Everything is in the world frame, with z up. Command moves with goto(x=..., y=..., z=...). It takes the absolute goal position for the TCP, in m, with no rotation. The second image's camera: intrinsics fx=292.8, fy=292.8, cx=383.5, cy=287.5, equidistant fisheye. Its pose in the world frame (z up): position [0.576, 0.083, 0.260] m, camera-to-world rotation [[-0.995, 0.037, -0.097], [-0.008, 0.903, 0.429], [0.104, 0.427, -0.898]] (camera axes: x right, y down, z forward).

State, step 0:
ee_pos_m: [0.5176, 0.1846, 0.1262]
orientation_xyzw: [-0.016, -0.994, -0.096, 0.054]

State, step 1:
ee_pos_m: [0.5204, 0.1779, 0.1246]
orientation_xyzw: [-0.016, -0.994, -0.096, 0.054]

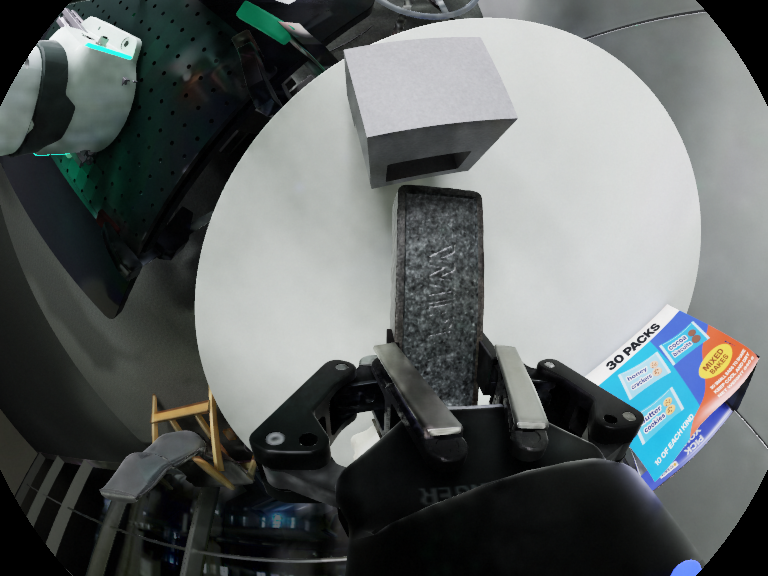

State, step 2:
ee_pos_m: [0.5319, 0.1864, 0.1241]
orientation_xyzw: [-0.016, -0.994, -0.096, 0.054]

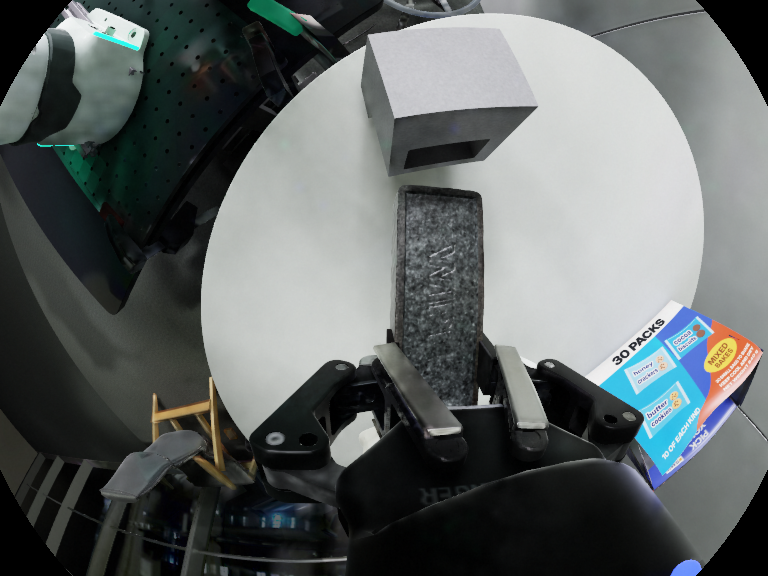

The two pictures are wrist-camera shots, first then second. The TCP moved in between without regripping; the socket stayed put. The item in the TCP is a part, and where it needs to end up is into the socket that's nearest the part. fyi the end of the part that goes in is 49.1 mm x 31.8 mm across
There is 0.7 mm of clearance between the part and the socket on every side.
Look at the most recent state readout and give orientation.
[-0.016, -0.994, -0.096, 0.054]
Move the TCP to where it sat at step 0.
goto(x=0.5176, y=0.1846, z=0.1262)
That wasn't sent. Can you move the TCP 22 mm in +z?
goto(x=0.5319, y=0.1864, z=0.1461)
